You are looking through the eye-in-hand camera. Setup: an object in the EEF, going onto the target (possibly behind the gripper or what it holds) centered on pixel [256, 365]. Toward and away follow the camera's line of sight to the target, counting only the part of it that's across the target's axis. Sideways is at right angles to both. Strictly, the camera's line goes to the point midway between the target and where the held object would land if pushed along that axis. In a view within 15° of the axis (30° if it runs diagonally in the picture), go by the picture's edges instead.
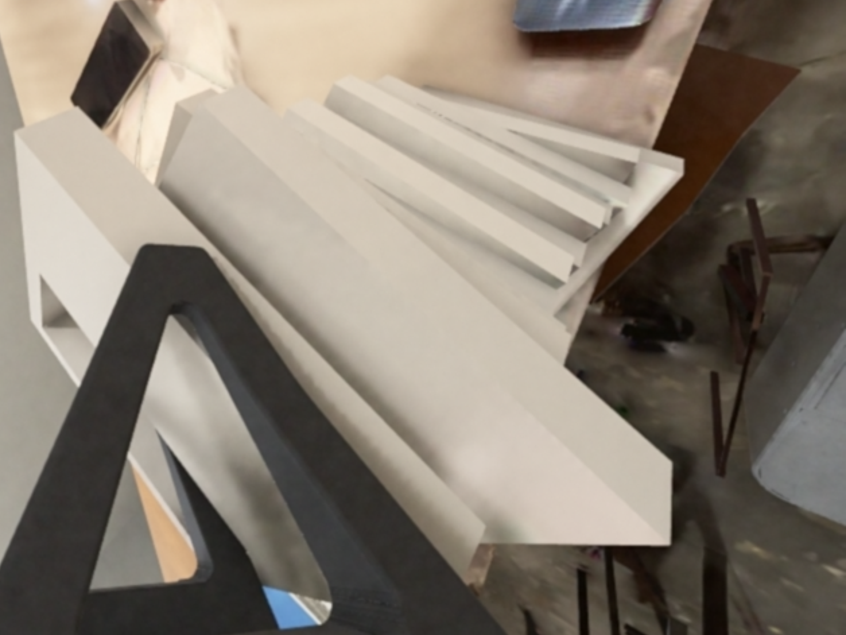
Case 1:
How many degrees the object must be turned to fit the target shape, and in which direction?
4° clockwise

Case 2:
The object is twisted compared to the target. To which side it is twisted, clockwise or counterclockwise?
Counterclockwise

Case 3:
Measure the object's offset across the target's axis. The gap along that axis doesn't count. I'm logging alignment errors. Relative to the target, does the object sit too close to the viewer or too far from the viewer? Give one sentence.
It sits too far from the viewer.

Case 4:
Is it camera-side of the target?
No.

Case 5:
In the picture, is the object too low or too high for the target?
It's too high in the picture.

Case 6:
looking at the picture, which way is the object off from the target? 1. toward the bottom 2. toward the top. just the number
2

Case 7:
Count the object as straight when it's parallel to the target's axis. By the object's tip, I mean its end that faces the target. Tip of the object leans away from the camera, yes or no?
No

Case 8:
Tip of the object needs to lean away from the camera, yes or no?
Yes
